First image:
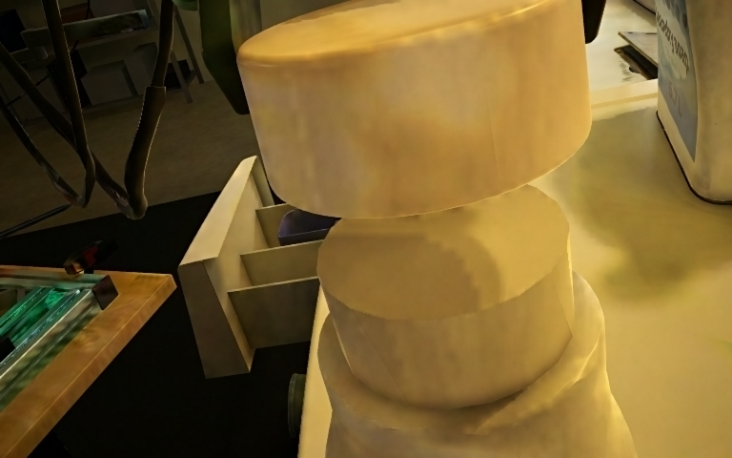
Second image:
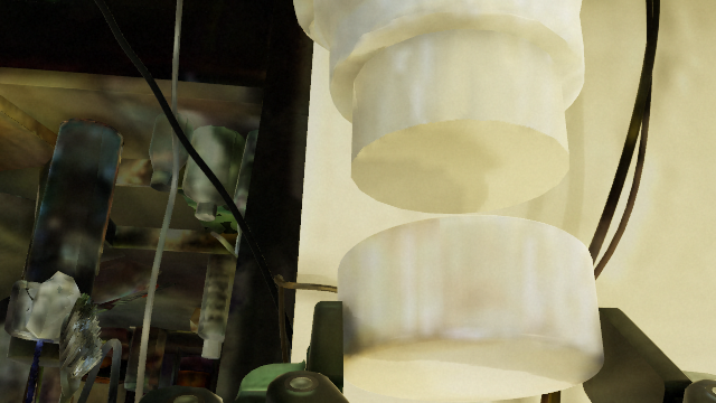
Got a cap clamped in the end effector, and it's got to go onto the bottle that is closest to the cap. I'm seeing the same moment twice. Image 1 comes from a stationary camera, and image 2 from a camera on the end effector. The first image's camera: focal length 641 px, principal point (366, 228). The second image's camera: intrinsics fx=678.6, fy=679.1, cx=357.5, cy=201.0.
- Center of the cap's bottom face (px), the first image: (425, 147)
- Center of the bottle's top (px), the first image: (438, 235)
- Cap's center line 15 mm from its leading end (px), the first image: (411, 72)
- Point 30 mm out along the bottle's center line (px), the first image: (414, 110)
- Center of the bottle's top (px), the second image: (458, 173)
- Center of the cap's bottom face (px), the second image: (461, 268)
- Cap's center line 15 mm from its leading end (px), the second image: (465, 326)
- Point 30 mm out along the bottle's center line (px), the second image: (462, 287)
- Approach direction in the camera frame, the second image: [0.02, -0.92, 0.39]
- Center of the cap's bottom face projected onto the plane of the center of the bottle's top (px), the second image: (457, 181)
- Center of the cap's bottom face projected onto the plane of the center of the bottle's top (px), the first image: (443, 247)
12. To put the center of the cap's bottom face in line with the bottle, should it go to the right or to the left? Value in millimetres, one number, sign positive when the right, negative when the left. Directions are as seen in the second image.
+0.2
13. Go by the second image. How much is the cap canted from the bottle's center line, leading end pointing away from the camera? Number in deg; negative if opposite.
+4.9
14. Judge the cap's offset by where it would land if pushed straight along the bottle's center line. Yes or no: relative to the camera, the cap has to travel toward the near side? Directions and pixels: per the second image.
Yes
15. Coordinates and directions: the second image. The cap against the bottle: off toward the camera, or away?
away
